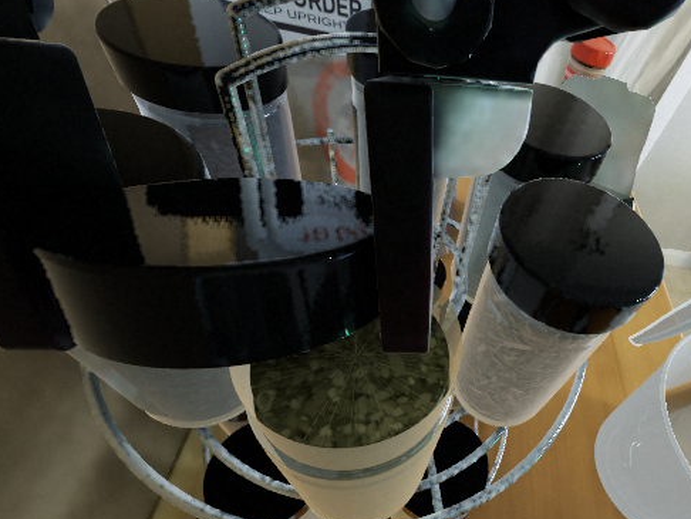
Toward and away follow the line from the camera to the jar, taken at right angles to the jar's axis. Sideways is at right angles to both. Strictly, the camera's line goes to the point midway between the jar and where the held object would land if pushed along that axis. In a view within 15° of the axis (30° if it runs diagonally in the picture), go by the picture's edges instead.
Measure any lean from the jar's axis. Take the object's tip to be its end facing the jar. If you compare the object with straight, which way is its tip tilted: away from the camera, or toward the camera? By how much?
Toward the camera, 26.5 degrees
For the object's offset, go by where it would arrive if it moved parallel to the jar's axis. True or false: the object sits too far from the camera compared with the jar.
True
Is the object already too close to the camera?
No
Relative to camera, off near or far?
Far
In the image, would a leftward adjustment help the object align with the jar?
No
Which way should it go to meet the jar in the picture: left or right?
Right
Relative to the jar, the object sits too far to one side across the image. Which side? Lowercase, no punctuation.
left
